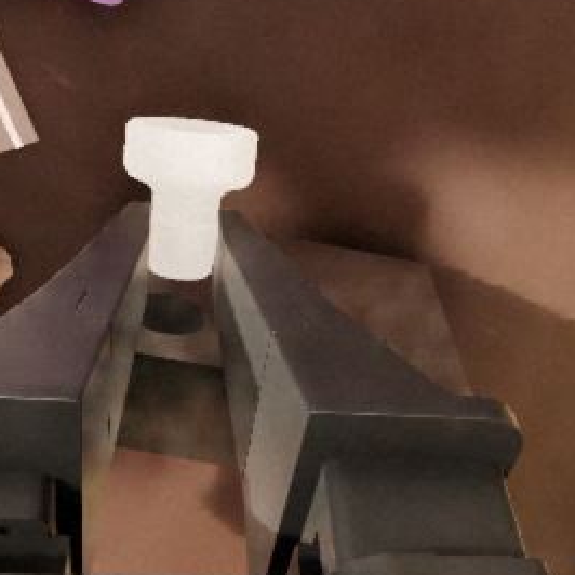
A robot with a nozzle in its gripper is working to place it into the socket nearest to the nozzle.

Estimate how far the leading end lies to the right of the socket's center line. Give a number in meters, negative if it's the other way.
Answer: 0.001
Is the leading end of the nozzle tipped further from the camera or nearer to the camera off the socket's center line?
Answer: Nearer
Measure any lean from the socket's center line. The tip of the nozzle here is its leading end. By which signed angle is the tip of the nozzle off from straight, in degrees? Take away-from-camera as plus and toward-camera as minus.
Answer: -10°
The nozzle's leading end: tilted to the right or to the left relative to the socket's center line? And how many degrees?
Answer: Right, 5°
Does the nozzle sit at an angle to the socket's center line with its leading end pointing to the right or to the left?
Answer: Right
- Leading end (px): [179, 271]
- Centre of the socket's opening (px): [167, 313]
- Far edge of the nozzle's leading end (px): [181, 263]
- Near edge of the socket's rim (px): [164, 333]
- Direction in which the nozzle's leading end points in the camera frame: [-0.10, 0.96, 0.27]
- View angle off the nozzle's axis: 74°
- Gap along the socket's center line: 0.009 m
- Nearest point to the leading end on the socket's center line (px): [175, 271]
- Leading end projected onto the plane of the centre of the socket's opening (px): [172, 313]
